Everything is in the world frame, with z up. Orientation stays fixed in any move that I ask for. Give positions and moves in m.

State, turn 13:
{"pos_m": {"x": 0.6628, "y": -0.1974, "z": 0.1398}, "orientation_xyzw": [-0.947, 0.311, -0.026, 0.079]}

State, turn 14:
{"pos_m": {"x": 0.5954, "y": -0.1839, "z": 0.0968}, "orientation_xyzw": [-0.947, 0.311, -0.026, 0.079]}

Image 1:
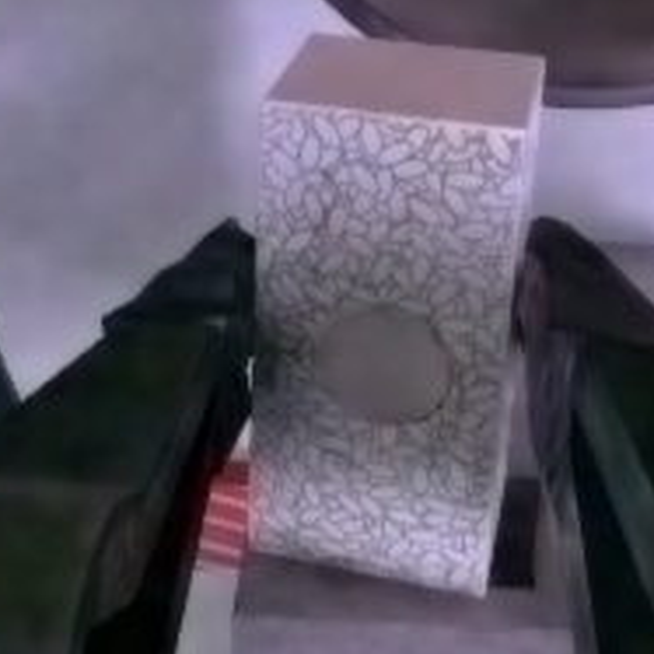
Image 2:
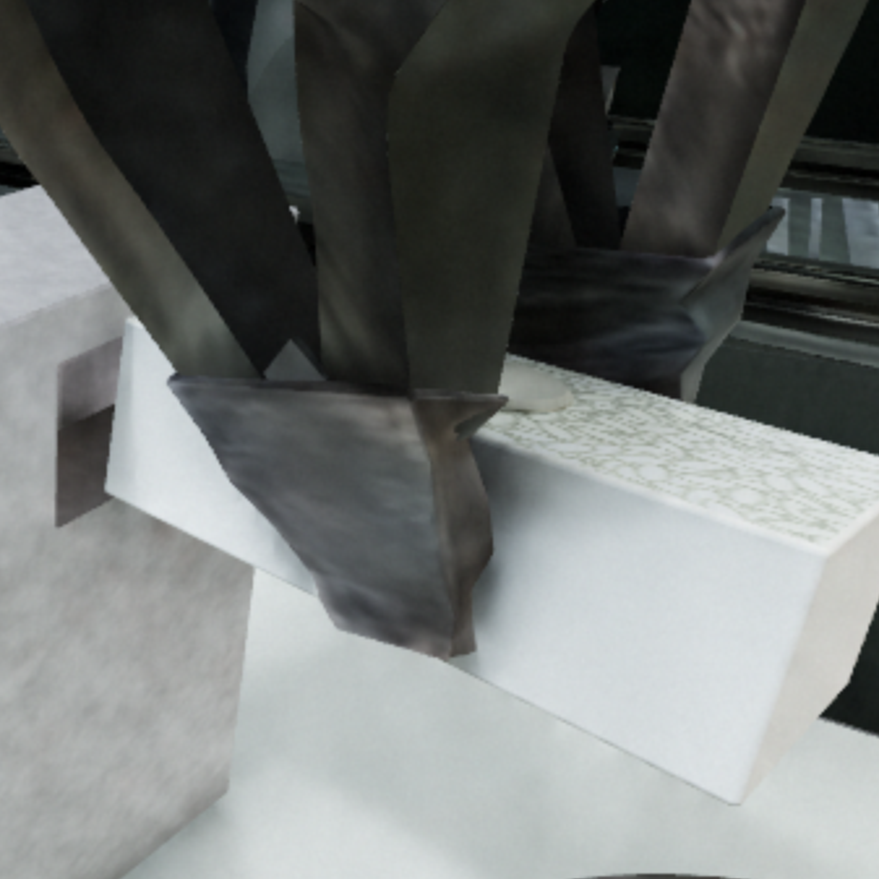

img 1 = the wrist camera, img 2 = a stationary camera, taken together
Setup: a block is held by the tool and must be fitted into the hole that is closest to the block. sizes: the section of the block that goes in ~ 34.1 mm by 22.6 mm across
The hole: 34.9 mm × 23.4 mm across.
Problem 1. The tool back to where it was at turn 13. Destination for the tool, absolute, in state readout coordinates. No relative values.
{"x": 0.6628, "y": -0.1974, "z": 0.1398}
